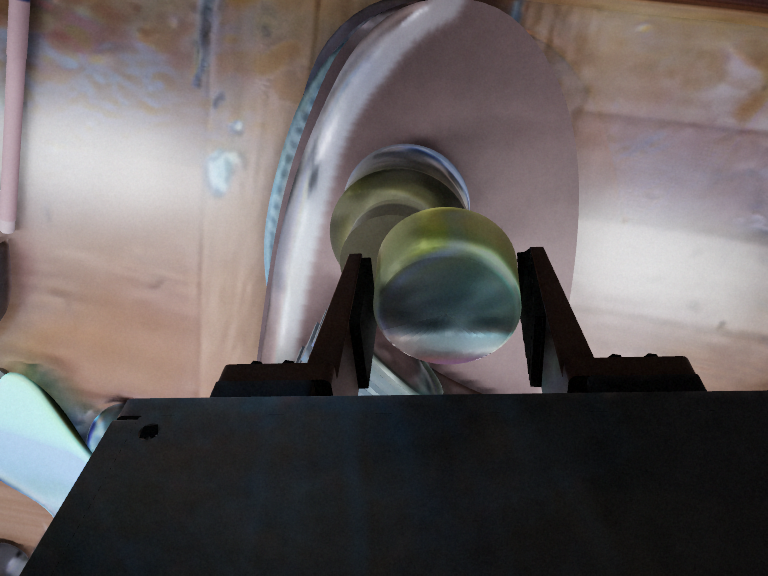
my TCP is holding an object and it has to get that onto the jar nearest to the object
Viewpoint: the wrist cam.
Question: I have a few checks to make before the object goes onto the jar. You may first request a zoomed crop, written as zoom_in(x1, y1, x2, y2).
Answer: zoom_in(330, 100, 650, 420)
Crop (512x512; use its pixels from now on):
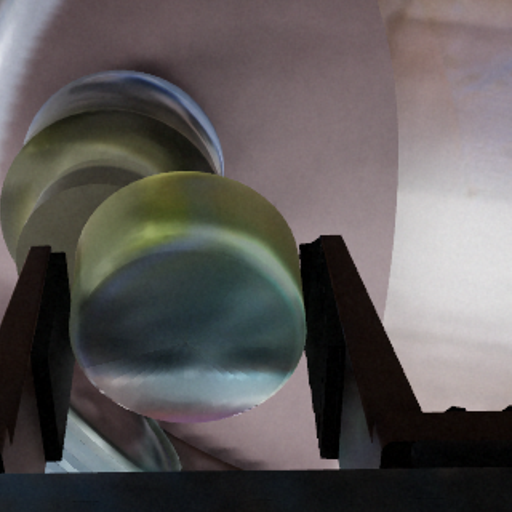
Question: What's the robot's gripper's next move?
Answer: Tilt the object's rear end 13.8° toward the camera, pivoting on its leading end. Shift the object 0.018 m left and 0.005 m away from the camera. Then slide it straight on.
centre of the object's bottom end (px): [186, 271]
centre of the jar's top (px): [101, 265]
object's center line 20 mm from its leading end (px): [187, 332]
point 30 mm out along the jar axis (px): [90, 324]
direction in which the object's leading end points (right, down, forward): [0.07, -0.62, 0.78]
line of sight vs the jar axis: 22.7°
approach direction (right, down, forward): [0.09, -0.41, 0.91]
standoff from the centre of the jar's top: 0.010 m
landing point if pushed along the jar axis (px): [186, 254]
